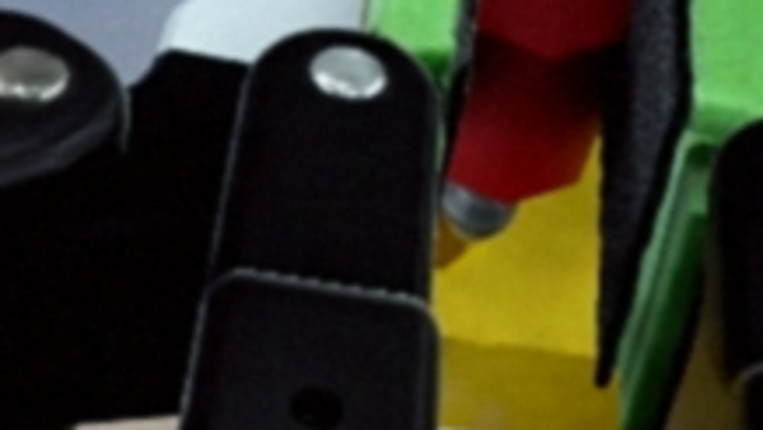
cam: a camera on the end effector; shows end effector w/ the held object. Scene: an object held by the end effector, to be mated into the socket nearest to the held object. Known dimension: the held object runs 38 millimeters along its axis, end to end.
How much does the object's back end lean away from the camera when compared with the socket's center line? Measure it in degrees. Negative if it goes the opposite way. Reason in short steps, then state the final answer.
Leading end at (471, 226)
30 mm back along its center line: (529, 30)
If it were straight, that would be at (525, 54)
The difference has a component of 24.2 px further from the camera
At about 10.46 px/mm, that's 24.2 / 10.46 = 2.3 mm
Its back end leans asin(2.3 / 30) = 4° that way, so its leading end points nearer to the camera
Answer: 4

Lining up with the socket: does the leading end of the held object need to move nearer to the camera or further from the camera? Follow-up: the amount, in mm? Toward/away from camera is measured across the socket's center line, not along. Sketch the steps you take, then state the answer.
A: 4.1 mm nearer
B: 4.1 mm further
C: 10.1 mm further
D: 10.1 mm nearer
Leading end at (471, 226), socket at (430, 216)
Gap along the axis ≈ 8.2 mm
Pushed straight in, it lands at (459, 267)
Its miss has a component of 39.8 px nearer to the camera
Scale that way ≈ 9.65 px/mm
Offset = 39.8 / 9.65 = 4.1 mm
Answer: B

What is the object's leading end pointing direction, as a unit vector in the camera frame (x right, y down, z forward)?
[-0.17, 0.71, 0.69]
